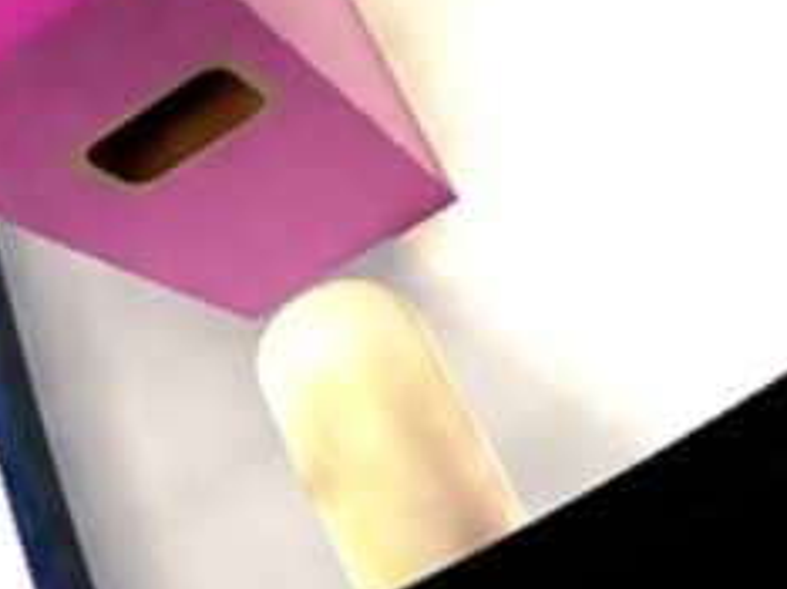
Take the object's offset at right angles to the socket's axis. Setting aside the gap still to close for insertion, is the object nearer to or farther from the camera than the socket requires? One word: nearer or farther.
farther
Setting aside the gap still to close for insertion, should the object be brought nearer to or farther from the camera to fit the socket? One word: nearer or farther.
nearer
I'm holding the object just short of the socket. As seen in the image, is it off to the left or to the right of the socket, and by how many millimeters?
To the right, 7.1 mm
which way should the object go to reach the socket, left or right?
left
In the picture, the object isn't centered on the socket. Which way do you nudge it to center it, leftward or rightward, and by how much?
Leftward, 7.1 mm
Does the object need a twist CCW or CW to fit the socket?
It needs a 5° twist CCW.
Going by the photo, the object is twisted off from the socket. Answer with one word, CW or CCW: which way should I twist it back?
CCW
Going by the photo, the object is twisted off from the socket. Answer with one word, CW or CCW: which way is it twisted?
CW
